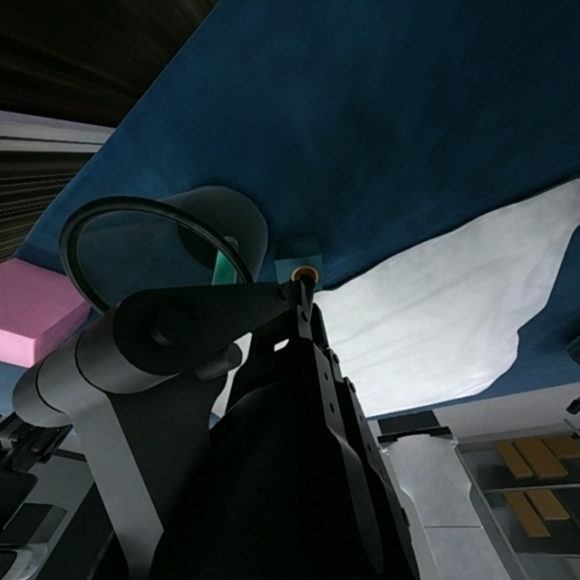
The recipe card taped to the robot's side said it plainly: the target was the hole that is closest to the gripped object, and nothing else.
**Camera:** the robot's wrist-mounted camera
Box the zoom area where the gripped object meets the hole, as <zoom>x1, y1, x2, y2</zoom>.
<zoom>260, 230, 360, 330</zoom>
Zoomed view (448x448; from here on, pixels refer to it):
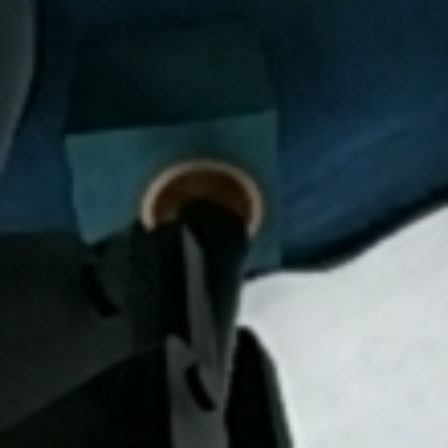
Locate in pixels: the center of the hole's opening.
[201, 212]
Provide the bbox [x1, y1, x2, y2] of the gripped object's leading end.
[159, 199, 251, 276]
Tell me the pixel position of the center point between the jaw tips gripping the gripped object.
[168, 340]
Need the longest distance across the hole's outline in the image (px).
102
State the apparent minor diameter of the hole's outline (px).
85
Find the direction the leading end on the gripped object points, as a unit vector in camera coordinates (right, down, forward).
[0.19, -0.58, 0.79]
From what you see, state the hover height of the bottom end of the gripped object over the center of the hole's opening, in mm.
7.6
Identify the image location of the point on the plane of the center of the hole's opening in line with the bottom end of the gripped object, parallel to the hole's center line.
[202, 215]
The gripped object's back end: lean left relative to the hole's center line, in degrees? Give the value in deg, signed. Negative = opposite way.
10
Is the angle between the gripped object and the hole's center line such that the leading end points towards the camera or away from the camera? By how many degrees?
1 degree away
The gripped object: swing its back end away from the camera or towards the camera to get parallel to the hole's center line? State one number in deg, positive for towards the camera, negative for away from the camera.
-1
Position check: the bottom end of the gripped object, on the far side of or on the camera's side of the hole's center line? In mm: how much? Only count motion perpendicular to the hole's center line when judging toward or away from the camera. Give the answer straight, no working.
0.5 mm to the far side
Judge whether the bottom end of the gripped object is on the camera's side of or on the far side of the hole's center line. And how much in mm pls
0.5 mm to the far side
